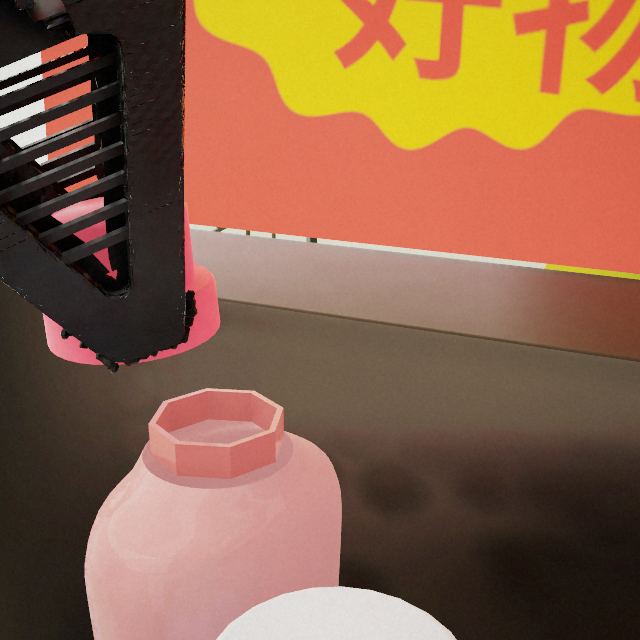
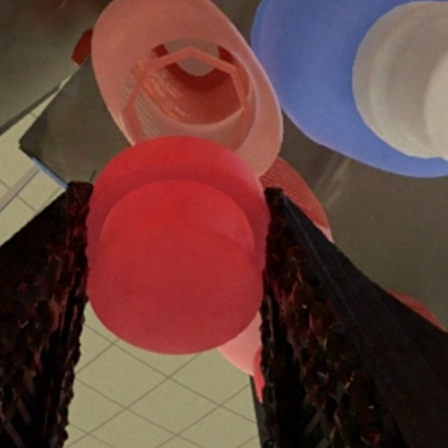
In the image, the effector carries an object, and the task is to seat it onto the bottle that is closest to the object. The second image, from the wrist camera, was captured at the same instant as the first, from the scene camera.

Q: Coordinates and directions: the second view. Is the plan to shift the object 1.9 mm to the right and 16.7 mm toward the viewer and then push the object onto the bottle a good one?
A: No. Swing the object's tail end 3° toward the viewer, pivoting on its leading end. Then make that move, and slide it straight on.
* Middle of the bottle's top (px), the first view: [217, 415]
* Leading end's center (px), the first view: [135, 330]
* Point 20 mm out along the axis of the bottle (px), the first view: [214, 333]
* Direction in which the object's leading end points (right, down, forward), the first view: [0.05, 0.93, 0.36]
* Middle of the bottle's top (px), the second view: [188, 114]
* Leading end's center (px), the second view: [177, 217]
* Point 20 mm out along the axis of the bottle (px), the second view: [188, 138]
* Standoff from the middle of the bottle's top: 21.9 mm
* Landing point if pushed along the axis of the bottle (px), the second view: [179, 179]
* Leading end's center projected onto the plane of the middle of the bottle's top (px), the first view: [142, 421]
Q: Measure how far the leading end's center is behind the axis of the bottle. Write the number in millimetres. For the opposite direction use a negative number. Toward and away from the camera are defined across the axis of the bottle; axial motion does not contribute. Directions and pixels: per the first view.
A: -0.4
